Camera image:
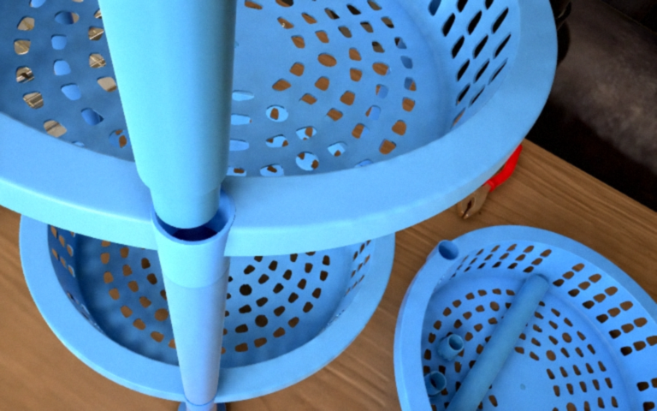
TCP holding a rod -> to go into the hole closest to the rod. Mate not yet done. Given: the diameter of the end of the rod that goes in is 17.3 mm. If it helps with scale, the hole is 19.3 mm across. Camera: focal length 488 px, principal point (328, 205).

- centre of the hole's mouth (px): (193, 208)
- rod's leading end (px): (187, 201)
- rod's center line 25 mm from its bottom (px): (182, 144)
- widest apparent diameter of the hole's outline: 74 px
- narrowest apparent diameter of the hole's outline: 61 px
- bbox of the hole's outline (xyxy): [156, 179, 230, 240]
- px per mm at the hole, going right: 3.8
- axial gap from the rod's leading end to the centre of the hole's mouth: 1.4 mm
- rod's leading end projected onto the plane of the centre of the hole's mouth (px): (187, 204)
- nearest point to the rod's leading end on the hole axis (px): (193, 206)
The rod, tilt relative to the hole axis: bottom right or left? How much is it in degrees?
right, 1°
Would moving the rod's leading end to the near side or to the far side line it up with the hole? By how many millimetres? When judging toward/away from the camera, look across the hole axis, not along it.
near side, 1.5 mm
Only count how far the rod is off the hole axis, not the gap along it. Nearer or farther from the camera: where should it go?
nearer
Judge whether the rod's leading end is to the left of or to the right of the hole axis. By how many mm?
left, 1.7 mm
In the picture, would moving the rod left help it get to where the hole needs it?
No
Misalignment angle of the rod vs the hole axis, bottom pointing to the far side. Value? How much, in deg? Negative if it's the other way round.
1
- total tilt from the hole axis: 1°
